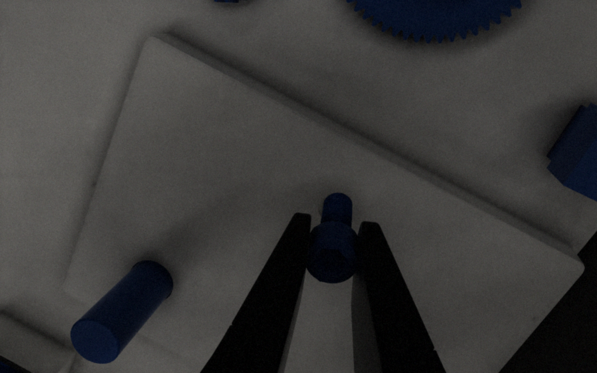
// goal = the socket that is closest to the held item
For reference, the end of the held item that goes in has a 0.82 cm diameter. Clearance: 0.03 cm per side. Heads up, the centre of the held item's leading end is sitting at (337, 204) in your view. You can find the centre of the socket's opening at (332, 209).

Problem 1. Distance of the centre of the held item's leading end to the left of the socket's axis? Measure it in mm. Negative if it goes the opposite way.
-1.2
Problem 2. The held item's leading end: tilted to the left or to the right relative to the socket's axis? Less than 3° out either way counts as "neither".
left
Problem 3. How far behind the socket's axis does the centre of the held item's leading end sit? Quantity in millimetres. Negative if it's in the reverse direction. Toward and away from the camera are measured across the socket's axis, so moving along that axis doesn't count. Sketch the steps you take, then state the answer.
Leading end at (337, 204), socket at (332, 209)
Gap along the axis ≈ 16.3 mm
Pushed straight in, it lands at (344, 185)
Its miss has a component of 26.0 px toward the viewer
Scale that way ≈ 2.96 px/mm
Offset = 26.0 / 2.96 = 8.8 mm
Answer: -8.8
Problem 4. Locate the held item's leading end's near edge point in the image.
(342, 192)
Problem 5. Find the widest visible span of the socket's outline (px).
28 px
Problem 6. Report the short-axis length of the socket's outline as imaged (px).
26 px
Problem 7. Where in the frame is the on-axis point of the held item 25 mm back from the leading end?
(332, 252)
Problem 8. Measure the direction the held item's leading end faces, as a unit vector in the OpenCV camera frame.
[0.12, -0.42, 0.90]
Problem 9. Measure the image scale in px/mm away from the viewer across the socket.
2.9
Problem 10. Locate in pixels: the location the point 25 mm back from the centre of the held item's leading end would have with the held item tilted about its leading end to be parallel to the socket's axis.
(325, 242)
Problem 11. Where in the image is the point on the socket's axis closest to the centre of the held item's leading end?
(324, 229)
